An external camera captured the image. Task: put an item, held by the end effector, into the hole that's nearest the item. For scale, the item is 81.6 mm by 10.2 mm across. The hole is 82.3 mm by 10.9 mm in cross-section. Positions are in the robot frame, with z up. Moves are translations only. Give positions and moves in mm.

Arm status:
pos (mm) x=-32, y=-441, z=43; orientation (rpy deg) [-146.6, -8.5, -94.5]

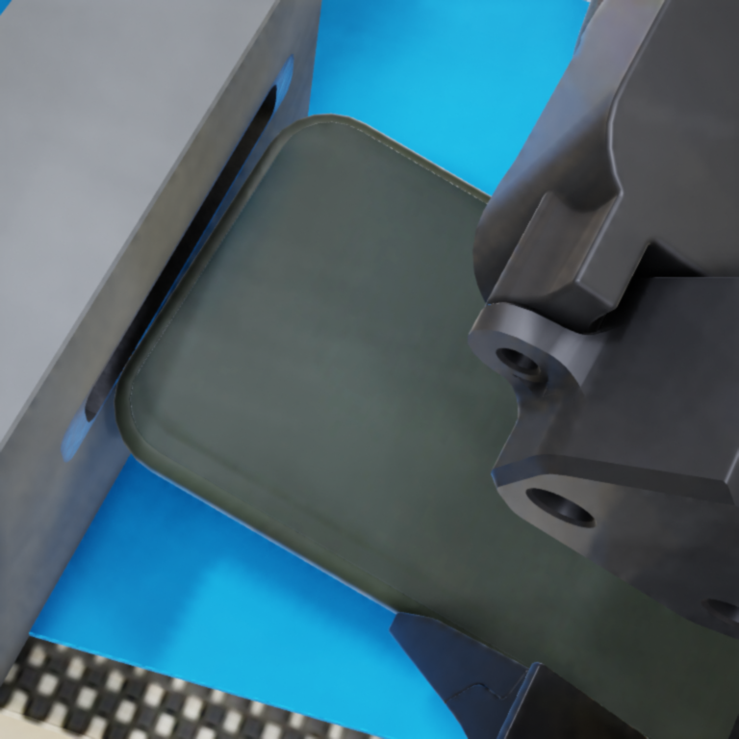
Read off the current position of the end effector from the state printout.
x=-32, y=-441, z=43
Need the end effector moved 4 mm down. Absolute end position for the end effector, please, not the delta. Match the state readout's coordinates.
x=-32, y=-441, z=39
